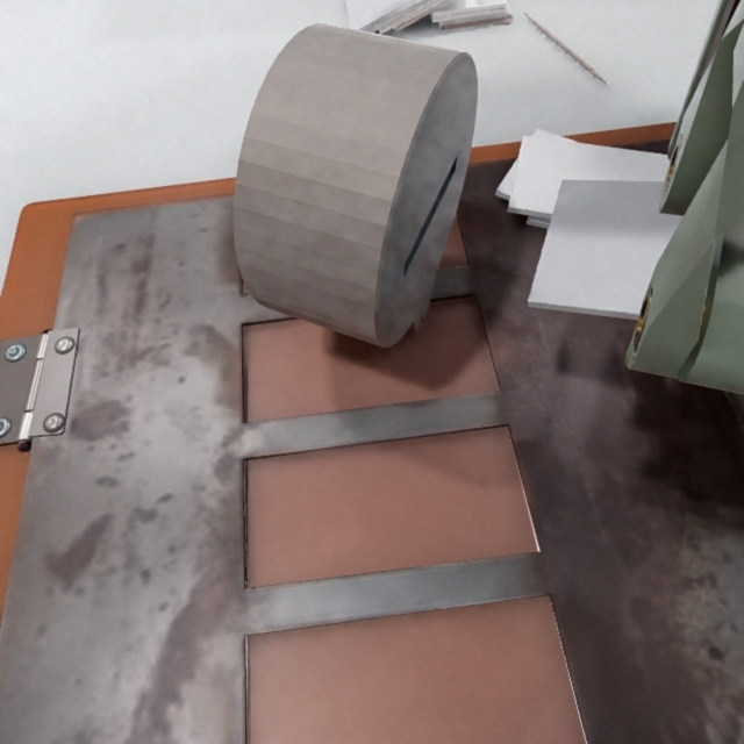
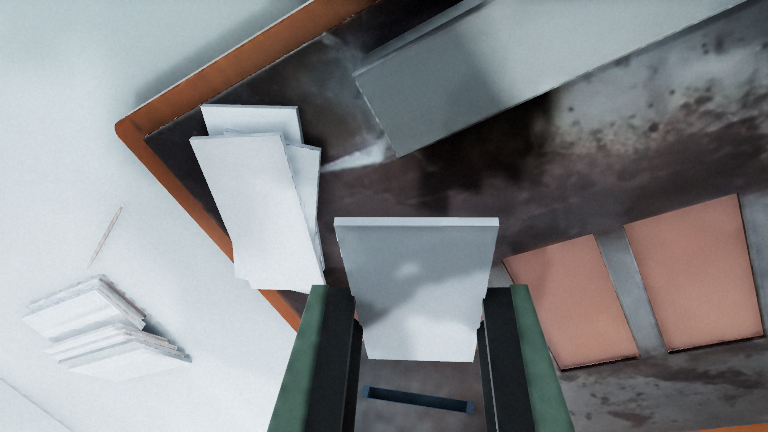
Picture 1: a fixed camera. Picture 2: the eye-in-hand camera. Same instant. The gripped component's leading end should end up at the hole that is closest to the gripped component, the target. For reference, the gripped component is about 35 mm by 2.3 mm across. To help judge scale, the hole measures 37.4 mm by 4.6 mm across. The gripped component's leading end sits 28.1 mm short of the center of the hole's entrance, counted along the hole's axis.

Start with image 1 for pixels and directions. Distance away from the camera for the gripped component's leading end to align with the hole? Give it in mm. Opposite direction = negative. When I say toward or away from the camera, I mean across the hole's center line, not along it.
+1.3
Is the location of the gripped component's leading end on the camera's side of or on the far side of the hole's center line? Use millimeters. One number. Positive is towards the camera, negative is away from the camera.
+1.3
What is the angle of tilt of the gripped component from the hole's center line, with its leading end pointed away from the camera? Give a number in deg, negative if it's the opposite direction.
+10
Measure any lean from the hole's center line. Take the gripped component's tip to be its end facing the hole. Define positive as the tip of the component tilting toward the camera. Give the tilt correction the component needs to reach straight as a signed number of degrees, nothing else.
10
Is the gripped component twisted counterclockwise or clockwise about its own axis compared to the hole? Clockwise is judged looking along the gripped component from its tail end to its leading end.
Counterclockwise
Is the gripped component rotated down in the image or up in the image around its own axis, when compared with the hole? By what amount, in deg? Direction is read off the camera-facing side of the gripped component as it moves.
Down, 6 deg
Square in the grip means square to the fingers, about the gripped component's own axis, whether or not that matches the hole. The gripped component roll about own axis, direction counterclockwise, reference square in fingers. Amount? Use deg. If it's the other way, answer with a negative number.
-1
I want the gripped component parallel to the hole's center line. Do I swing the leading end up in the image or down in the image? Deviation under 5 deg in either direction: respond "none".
Up
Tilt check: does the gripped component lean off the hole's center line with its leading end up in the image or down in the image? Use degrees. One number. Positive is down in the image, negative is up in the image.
+11
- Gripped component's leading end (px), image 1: [545, 240]
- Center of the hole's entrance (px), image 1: [431, 213]
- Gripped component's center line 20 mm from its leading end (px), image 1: [640, 246]
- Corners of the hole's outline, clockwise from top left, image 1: [457, 155], [455, 169], [404, 277], [404, 265]
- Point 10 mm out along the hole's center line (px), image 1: [470, 224]
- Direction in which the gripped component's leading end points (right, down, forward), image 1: [-0.89, -0.17, 0.43]
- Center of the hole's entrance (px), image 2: [417, 399]
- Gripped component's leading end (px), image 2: [420, 357]
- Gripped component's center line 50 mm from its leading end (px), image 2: [417, 281]
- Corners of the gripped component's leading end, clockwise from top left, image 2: [369, 352], [472, 355], [472, 362], [368, 359]
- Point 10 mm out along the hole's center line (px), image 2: [418, 384]
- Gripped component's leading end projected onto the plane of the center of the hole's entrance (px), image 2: [416, 403]
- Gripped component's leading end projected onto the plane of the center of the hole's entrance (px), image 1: [431, 209]
